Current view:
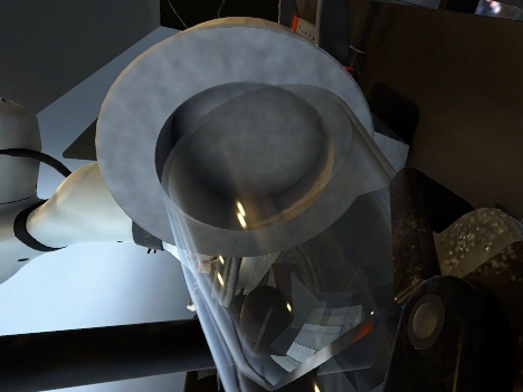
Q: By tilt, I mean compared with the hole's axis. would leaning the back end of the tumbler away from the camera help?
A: no
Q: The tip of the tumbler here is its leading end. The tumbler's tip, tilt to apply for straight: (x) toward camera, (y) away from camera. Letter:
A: y
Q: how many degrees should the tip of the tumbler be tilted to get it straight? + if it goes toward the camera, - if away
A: -17°
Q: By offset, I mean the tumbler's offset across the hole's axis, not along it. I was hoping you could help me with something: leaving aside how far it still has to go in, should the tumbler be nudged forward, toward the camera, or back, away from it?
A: back
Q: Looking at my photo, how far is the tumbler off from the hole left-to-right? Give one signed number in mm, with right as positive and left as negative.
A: +9 mm
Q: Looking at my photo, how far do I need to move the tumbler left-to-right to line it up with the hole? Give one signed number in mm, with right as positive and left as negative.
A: -9 mm
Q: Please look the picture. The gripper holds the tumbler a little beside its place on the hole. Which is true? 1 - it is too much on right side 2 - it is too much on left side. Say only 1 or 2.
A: 1
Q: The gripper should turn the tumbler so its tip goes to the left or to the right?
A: So the tip goes to the right.
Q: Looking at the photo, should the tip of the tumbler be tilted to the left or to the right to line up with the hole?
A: To the right.
